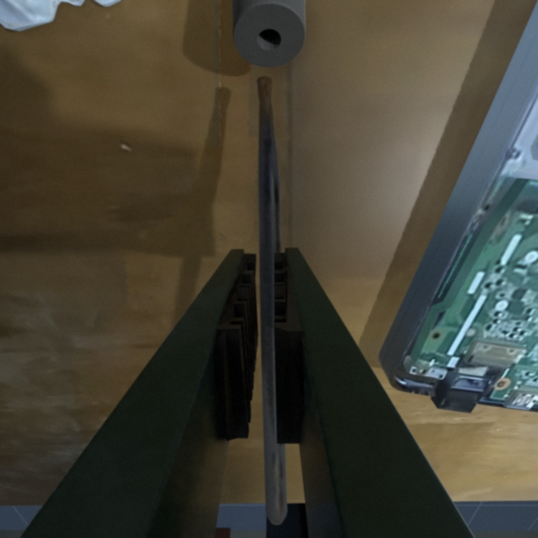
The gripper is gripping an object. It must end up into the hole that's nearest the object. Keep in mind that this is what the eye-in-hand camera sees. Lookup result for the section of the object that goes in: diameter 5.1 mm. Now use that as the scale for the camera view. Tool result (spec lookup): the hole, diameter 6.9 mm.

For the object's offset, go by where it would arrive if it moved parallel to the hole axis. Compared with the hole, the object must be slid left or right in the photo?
Right

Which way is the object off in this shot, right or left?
It's off to the left.

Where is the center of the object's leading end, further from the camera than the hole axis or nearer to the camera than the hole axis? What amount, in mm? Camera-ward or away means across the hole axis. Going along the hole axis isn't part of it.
7.8 mm further

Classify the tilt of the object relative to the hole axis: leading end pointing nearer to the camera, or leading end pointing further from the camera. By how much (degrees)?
0°
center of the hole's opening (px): [269, 40]
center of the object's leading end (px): [264, 81]
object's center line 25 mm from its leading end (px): [266, 160]
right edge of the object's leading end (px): [272, 81]
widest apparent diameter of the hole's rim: 24 px
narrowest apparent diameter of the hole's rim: 21 px
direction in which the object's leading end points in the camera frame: [-0.03, -1.00, -0.02]
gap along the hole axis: 6.4 mm
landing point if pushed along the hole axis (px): [264, 61]
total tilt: 1°
